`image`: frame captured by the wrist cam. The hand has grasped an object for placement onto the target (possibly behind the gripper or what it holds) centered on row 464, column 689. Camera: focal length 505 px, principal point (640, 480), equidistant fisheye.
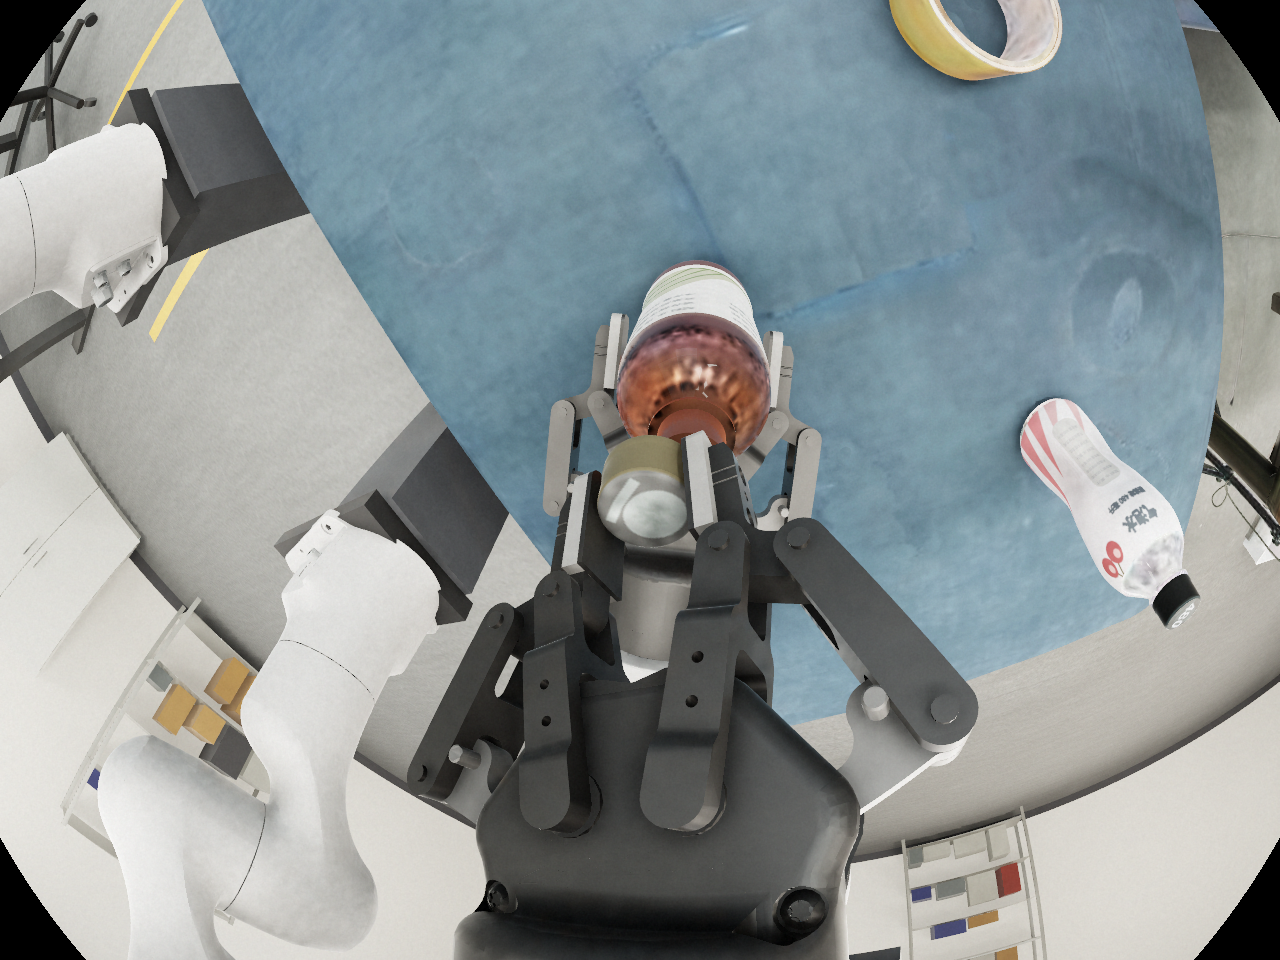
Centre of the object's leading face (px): (651, 476)
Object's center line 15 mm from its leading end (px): (647, 506)
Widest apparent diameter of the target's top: 75 px
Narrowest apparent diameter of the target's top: 62 px
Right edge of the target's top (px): (727, 469)
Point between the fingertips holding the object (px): (651, 486)
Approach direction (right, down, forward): [0.12, -0.59, 0.80]
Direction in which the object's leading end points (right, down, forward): [0.10, -0.58, 0.81]
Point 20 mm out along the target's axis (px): (687, 502)
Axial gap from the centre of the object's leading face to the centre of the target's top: 11.1 mm
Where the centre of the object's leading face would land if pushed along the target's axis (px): (655, 457)
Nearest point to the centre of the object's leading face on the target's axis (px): (688, 484)
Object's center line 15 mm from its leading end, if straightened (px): (646, 506)
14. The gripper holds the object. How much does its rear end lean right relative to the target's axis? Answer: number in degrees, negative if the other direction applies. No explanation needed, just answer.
1
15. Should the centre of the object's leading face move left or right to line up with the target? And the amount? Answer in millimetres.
Right, 11.9 mm
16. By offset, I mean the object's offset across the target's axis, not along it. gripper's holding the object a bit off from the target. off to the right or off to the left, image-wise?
to the left
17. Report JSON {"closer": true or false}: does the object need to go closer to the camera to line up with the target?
{"closer": false}
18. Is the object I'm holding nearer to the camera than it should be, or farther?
It's nearer than it should be.
